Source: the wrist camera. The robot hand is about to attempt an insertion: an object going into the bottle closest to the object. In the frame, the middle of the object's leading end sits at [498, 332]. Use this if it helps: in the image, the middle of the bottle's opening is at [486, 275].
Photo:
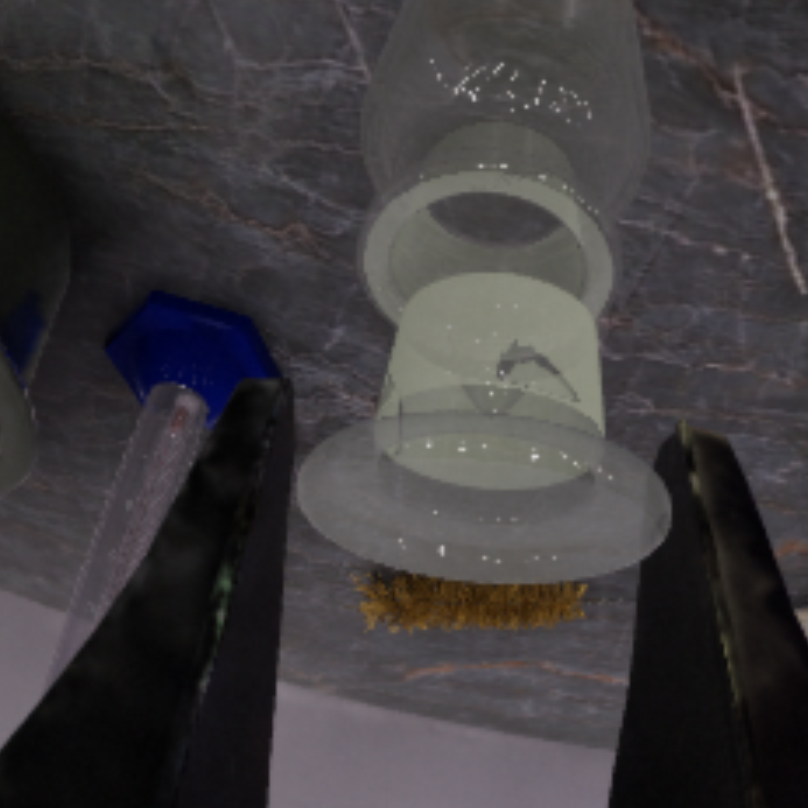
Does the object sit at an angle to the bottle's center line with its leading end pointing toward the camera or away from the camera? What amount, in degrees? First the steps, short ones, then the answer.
If it were straight, the object would be seen about 45° from end-on
It's seen about 57° from end-on
Its rear end leans 57 - 45 = 12° away from the camera, so its leading end points toward the camera
=> 12° toward
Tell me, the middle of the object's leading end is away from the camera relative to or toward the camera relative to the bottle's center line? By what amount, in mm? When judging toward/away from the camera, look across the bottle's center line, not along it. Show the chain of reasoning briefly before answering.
Leading end at [498, 332], bottle at [486, 275]
Gap along the axis ≈ 12.9 mm
Pushed straight in, it lands at [505, 259]
Its miss has a component of 17.2 px toward the camera
Scale that way ≈ 6.01 px/mm
Offset = 17.2 / 6.01 = 2.9 mm
=> 2.9 mm toward
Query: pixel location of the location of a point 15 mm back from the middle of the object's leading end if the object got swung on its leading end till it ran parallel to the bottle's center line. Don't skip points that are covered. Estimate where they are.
[488, 437]
